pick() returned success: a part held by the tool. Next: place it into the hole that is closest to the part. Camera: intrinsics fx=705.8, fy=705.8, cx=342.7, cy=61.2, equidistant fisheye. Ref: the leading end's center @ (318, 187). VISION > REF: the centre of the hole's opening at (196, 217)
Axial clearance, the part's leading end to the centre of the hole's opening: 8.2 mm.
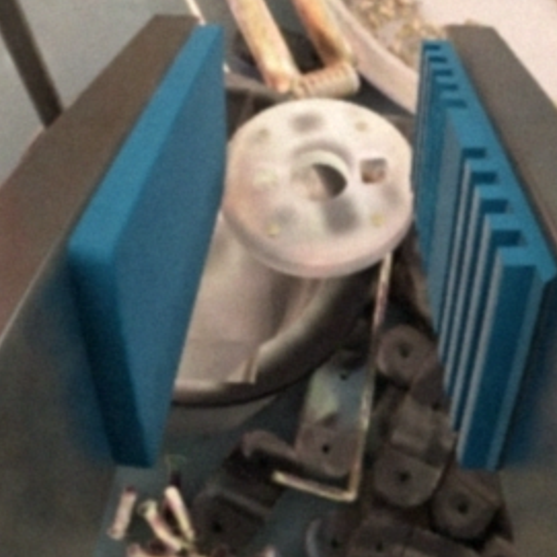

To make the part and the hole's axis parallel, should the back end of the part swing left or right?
right

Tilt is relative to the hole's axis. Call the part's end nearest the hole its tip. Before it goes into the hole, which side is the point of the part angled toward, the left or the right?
It's angled toward the right.

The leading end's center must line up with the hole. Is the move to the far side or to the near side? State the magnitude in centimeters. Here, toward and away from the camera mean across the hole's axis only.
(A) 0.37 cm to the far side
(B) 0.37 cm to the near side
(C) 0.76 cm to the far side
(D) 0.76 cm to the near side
D

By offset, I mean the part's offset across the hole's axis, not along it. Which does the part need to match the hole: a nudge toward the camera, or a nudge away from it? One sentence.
It needs a nudge toward the camera.

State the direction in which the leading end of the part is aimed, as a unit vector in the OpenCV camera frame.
[-0.04, 0.68, 0.74]

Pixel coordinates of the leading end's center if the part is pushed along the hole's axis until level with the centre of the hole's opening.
(301, 213)
